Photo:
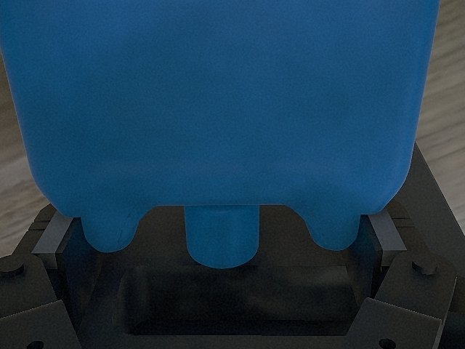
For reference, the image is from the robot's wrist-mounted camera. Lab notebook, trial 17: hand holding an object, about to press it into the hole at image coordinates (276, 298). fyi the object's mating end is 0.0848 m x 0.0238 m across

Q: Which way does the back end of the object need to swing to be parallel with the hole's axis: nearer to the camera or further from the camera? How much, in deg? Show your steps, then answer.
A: Leading end at (222, 246)
50 mm back along its center line: (218, 70)
If it were straight, that would be at (221, 75)
The difference has a component of 4.8 px further from the camera
At about 1.92 px/mm, that's 4.8 / 1.92 = 2.5 mm
Its back end leans asin(2.5 / 50) = 3° that way, so its leading end points nearer to the camera
Answer: Nearer, 3°

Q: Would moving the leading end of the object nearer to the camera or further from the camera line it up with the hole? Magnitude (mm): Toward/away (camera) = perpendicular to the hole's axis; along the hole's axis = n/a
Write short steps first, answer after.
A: Leading end at (222, 246), hole at (276, 298)
Gap along the axis ≈ 10.0 mm
Pushed straight in, it lands at (223, 273)
Its miss has a component of 23.2 px further from the camera
Scale that way ≈ 2.69 px/mm
Offset = 23.2 / 2.69 = 8.6 mm
Answer: Nearer, 8.6 mm

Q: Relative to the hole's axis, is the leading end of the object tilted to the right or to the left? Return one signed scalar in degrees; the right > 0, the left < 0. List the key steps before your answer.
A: Leading end at (222, 246)
50 mm back along its center line: (218, 70)
If it were straight, that would be at (221, 75)
The difference has a component of 3.4 px to the left
At about 4.53 px/mm, that's 3.4 / 4.53 = 0.8 mm
Its back end leans asin(0.8 / 50) = 1° that way, so its leading end points to the right
Answer: +1
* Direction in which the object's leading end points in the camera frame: [0.01, 0.85, 0.53]
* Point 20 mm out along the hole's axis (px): (280, 241)
